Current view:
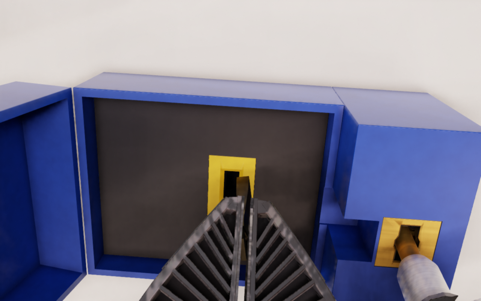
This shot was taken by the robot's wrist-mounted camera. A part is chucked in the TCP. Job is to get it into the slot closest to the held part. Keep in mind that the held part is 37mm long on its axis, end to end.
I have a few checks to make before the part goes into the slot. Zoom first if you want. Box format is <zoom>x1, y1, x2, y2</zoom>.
<zoom>190, 110, 340, 260</zoom>
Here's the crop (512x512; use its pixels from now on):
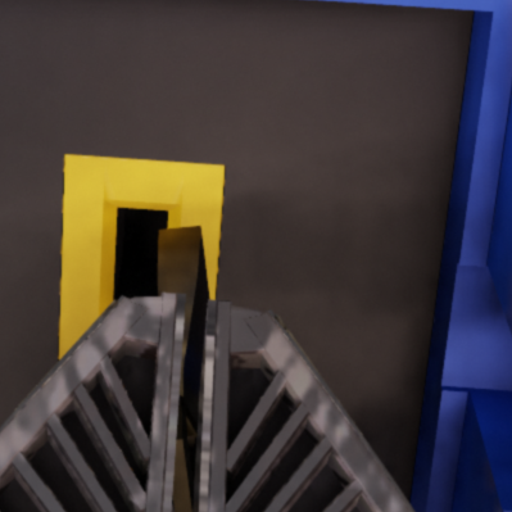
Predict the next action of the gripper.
Turn the part 10° clockwise, as seen from its rear end. Move the part 5.2 mm left and 5.4 mm away from the camera. Then slide it straight in.
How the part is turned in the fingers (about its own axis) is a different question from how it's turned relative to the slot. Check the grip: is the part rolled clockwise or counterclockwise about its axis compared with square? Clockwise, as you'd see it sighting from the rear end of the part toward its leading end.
Counterclockwise
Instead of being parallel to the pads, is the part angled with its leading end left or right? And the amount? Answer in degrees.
0°
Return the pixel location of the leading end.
(186, 277)
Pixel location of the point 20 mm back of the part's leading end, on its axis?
(182, 371)
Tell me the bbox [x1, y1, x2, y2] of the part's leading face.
[158, 225, 212, 327]
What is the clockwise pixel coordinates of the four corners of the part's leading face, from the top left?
(158, 229), (201, 225), (212, 324), (171, 327)
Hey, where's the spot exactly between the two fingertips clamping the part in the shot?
(190, 357)
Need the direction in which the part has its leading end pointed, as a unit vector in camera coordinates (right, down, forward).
[0.02, -0.34, 0.94]
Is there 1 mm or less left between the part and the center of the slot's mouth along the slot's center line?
No
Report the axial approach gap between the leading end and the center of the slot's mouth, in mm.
12.7
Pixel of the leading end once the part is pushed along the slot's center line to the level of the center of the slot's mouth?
(190, 228)
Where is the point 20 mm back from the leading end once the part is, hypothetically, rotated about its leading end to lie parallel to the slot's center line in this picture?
(177, 372)
